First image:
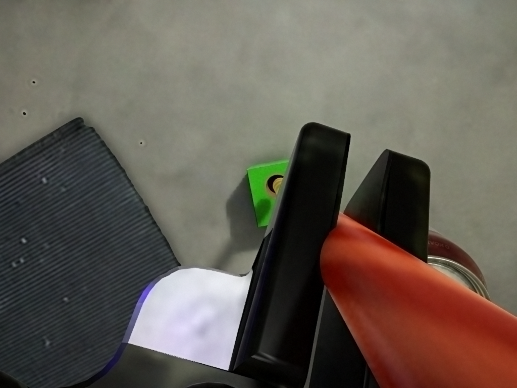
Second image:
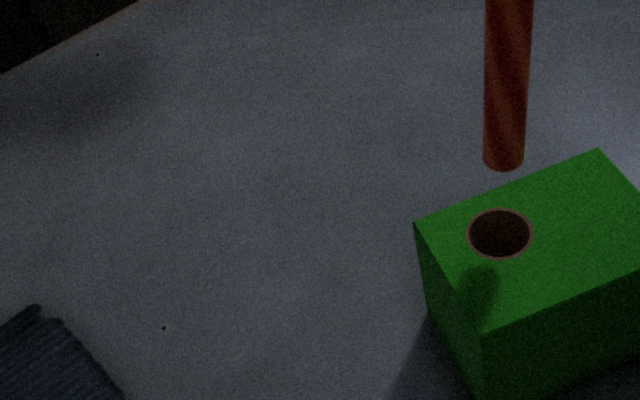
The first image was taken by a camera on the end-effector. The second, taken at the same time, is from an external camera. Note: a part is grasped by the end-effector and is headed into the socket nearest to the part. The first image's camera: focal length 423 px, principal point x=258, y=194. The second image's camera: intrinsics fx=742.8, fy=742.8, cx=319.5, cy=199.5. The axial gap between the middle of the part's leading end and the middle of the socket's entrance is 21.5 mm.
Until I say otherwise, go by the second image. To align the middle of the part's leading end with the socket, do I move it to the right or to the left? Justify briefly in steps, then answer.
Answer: Leading end at x=503, y=159, socket at x=499, y=233
Gap along the axis ≈ 21.5 mm
Pushed straight in, it lands at x=504, y=222
Its miss has a component of 5.6 px to the right
Scale that way ≈ 4.4 px/mm
Offset = 5.6 / 4.4 = 1.3 mm
Answer: left

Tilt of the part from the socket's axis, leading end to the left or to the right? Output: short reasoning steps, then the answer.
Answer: Leading end at x=503, y=159
30 mm back along its center line: x=507, y=40
If it were straight, that would be at x=500, y=47
The difference has a component of 7.5 px to the right
At about 5.59 px/mm, that's 7.5 / 5.59 = 1.3 mm
Its tail end leans asin(1.3 / 30) = 2° that way, so its leading end points to the left
Answer: left

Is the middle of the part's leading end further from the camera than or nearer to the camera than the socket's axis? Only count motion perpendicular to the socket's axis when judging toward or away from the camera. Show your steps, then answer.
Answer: Leading end at x=503, y=159, socket at x=499, y=233
Gap along the axis ≈ 21.5 mm
Pushed straight in, it lands at x=504, y=222
Its miss has a component of 11.1 px further from the camera
Scale that way ≈ 3.37 px/mm
Offset = 11.1 / 3.37 = 3.3 mm
Answer: further

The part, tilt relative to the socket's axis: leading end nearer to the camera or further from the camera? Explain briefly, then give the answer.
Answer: Leading end at x=503, y=159
30 mm back along its center line: x=507, y=40
If it were straight, that would be at x=500, y=47
The difference has a component of 7.7 px further from the camera
At about 3.42 px/mm, that's 7.7 / 3.42 = 2.3 mm
Its tail end leans asin(2.3 / 30) = 4° that way, so its leading end points nearer to the camera
Answer: nearer
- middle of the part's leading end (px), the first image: x=280, y=185
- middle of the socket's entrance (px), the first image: x=277, y=186
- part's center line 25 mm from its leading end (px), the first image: x=283, y=188
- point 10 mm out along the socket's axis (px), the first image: x=277, y=188
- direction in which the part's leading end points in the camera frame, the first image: [0.00, -0.07, 1.00]
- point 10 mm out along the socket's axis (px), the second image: x=498, y=205
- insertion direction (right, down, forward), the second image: [0.20, 0.64, 0.74]
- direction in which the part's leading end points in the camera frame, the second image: [0.14, 0.70, 0.70]
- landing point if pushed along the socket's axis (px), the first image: x=281, y=181

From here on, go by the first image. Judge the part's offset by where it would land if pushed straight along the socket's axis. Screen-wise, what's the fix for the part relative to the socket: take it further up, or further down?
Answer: Take it further down on the screen.

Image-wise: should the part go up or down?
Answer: Down

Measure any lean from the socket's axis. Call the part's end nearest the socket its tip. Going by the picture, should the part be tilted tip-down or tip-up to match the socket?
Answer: tip-up

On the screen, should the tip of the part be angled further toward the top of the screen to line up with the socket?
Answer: Yes
